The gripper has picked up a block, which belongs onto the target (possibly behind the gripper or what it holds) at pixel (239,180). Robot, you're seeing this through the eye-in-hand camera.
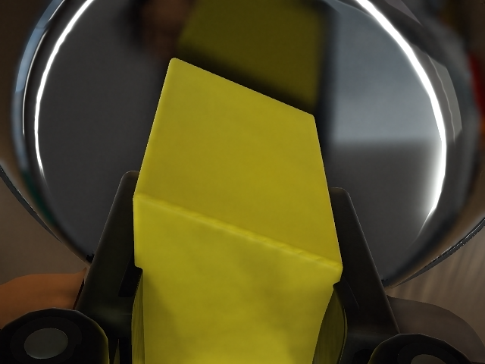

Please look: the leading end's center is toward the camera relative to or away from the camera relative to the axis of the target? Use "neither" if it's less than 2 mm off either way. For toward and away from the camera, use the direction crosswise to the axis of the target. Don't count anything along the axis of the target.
toward
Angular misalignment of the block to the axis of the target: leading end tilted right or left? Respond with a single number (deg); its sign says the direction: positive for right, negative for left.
-4
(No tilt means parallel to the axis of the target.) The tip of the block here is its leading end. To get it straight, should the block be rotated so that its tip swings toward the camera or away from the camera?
Toward the camera
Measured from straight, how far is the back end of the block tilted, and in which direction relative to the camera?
2°, toward the camera
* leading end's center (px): (235, 175)
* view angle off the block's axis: 35°
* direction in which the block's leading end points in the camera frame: [0.01, -0.58, 0.82]
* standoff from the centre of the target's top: 3.8 mm
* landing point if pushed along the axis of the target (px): (237, 164)
